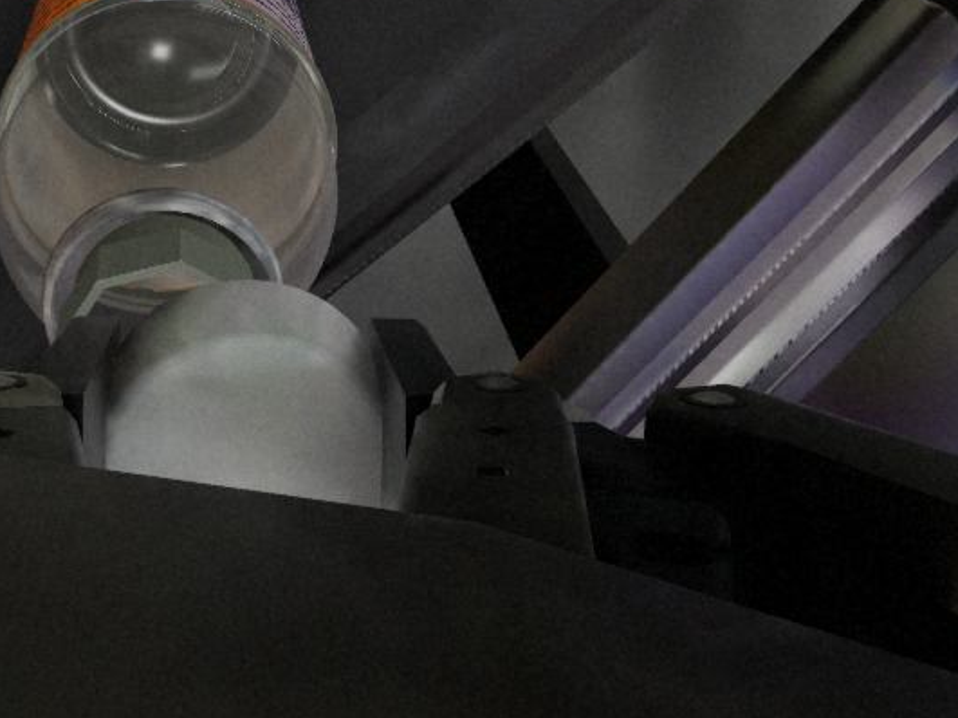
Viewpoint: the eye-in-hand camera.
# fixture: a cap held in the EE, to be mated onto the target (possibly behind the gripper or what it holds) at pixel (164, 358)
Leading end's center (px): (244, 405)
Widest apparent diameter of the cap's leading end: 280 px
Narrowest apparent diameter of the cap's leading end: 245 px
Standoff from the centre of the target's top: 15.4 mm
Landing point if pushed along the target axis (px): (239, 340)

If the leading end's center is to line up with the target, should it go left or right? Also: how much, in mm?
10.1 mm left

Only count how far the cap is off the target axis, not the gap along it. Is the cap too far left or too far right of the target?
right

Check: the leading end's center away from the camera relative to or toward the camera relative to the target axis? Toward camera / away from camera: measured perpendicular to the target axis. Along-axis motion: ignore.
Toward

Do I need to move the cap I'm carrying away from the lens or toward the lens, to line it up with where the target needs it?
I need to move it away from the lens.

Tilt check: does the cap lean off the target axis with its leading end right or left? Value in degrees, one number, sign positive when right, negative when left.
1
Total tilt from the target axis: 1 degree
